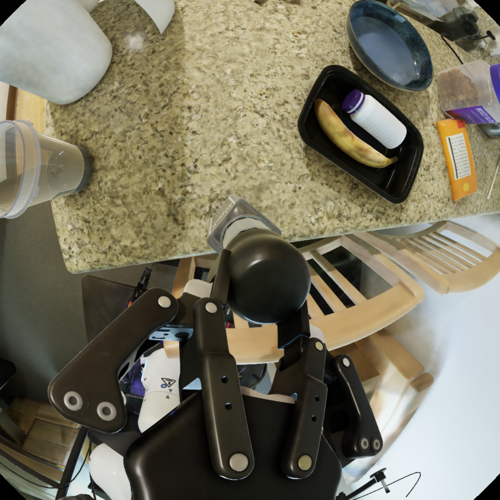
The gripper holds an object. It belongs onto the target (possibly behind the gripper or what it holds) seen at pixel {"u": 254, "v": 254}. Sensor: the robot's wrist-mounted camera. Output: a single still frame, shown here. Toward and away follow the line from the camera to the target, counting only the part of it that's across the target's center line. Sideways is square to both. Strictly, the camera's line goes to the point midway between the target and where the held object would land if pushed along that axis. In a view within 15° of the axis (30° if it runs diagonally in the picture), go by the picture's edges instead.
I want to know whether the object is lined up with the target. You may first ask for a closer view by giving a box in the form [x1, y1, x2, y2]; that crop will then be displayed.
[190, 200, 300, 310]
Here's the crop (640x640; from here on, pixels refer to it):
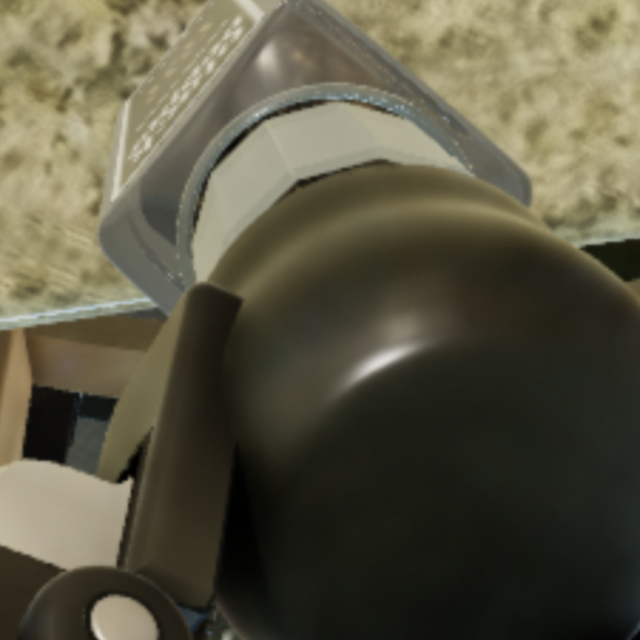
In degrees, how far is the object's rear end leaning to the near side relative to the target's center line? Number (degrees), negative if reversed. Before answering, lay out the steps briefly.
If it were straight, the object would be seen about 22° from end-on
It's seen about 25° from end-on
Its rear end leans 25 - 22 = 3° to the far side, so its leading end points to the near side
Answer: -3
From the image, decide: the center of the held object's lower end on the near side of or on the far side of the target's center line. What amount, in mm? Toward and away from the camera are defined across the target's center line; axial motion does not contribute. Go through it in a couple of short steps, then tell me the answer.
Leading end at [392, 365], target at [375, 317]
Gap along the axis ≈ 8.6 mm
Pushed straight on, it lands at [379, 341]
Its miss has a component of 22.7 px to the far side
Scale that way ≈ 7.98 px/mm
Offset = 22.7 / 7.98 = 2.8 mm
Answer: 2.8 mm to the far side
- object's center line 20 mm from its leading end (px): [429, 441]
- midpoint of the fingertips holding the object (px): [399, 441]
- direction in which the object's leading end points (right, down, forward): [-0.15, -0.32, 0.93]
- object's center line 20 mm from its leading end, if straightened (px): [426, 432]
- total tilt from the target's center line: 3°
